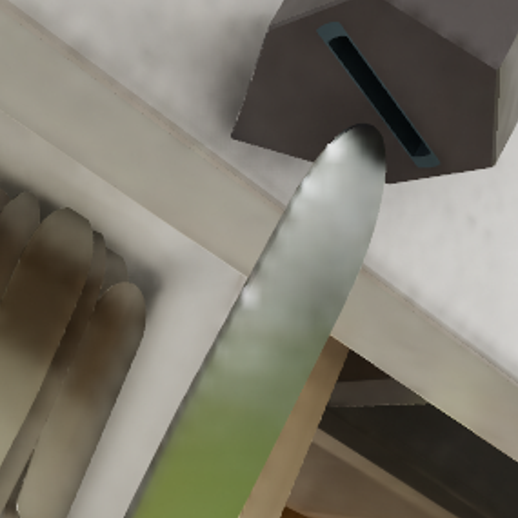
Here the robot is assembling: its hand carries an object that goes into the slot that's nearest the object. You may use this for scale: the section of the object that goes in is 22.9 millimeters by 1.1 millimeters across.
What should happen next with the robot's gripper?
Tilt the object's rear end 3 degrees further from the camera, pivoting on its leading end. Roll it 16 degrees anticlockwise, as seen from its rear end. Shift the object 2.7 mm to the left. Then push it straight in.
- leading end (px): [380, 137]
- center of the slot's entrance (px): [381, 99]
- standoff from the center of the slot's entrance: 6.1 mm
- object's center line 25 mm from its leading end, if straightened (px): [308, 268]
